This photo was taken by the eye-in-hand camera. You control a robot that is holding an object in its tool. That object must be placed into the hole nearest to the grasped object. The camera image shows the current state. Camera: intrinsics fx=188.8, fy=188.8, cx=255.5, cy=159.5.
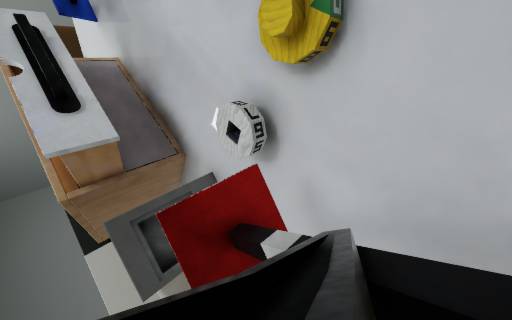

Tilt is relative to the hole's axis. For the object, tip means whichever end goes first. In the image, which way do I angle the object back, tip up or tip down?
Tip down
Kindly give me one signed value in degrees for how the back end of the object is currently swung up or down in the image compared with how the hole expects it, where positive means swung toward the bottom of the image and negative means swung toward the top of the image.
+6°
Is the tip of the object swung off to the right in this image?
Yes.
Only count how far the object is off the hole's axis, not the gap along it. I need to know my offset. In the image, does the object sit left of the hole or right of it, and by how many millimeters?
Left of it, 6.5 mm
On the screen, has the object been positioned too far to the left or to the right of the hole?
It has been positioned too far to the left.
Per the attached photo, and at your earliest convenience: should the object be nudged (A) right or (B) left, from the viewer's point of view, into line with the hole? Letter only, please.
A
